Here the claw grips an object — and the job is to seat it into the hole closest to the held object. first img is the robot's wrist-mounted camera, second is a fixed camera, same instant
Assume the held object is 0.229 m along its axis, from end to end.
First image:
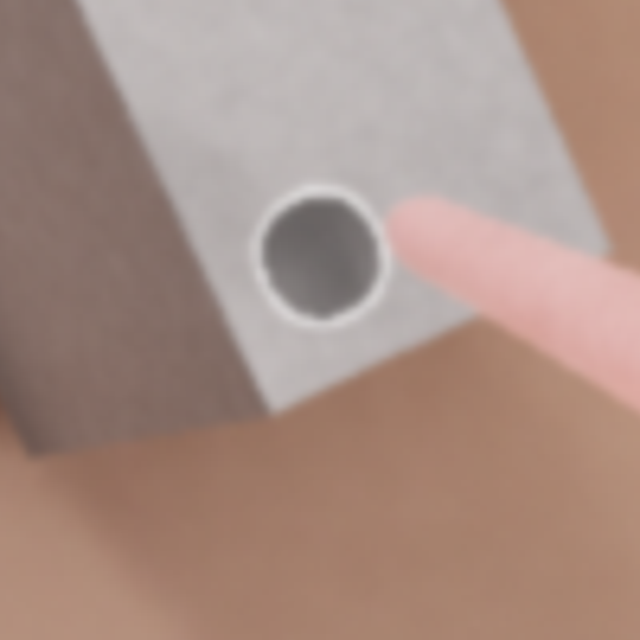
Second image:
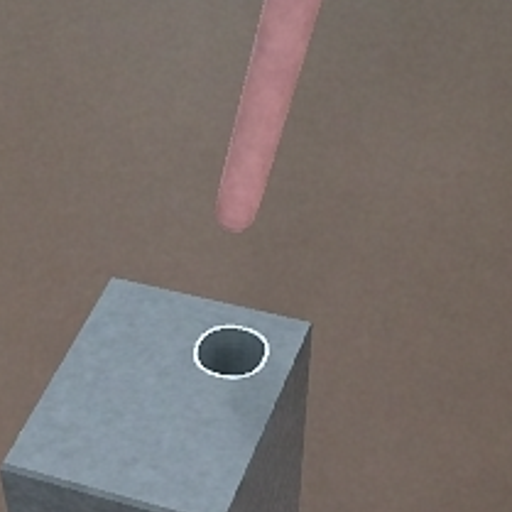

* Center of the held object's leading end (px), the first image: (414, 228)
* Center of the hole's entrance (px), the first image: (321, 257)
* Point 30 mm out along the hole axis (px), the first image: (489, 210)
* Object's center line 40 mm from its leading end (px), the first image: (588, 314)
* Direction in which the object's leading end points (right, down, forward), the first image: [-0.32, -0.17, 0.93]
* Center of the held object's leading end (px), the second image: (231, 228)
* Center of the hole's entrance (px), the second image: (231, 351)
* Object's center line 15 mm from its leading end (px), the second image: (267, 94)
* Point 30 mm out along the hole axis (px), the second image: (233, 117)
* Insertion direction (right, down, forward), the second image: [0.06, 0.63, 0.78]
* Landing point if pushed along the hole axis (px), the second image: (230, 352)
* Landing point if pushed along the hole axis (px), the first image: (321, 254)

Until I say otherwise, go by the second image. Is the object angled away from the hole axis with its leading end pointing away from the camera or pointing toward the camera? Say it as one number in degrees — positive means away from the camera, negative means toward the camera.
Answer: -4

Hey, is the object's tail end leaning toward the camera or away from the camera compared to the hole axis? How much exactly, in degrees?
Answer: Away, 4 degrees

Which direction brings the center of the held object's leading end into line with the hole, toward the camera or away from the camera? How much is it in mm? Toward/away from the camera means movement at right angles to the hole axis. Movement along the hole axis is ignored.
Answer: Away, 0.1 mm

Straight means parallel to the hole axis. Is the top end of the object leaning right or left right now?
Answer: Right

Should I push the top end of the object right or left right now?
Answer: Left

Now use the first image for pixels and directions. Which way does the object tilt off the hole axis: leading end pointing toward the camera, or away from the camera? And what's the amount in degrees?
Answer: Away, 9 degrees

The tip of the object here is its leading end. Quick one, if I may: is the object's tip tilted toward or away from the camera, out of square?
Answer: Away
